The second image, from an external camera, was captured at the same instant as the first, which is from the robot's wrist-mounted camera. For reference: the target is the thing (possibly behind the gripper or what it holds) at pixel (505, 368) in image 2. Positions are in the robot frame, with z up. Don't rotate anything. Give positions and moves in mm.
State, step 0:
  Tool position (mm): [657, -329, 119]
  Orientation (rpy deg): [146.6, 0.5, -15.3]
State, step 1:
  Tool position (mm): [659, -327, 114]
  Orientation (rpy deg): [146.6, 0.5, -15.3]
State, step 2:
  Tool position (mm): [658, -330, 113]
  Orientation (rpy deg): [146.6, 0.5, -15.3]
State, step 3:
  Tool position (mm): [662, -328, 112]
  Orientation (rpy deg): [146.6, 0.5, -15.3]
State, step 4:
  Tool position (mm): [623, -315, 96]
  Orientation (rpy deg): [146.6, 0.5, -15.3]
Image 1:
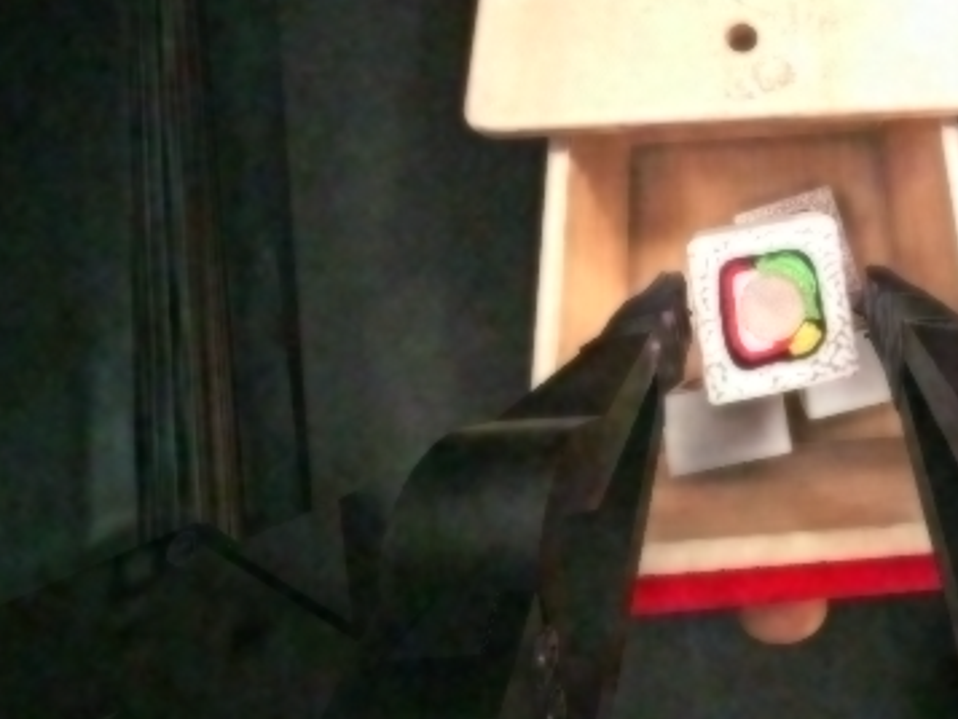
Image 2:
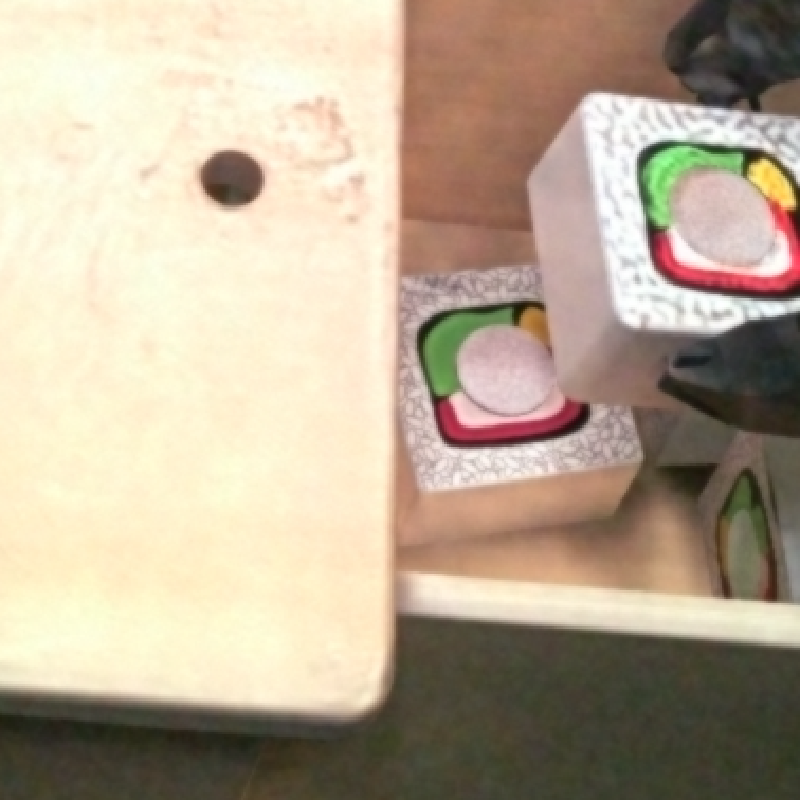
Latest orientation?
[146.6, 0.5, -15.3]
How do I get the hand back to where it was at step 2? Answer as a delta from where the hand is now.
[35, -15, 17]
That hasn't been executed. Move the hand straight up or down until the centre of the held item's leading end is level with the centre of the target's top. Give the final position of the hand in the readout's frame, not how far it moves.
[623, -315, 48]
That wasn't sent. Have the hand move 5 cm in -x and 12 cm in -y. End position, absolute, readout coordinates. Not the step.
[573, -435, 96]
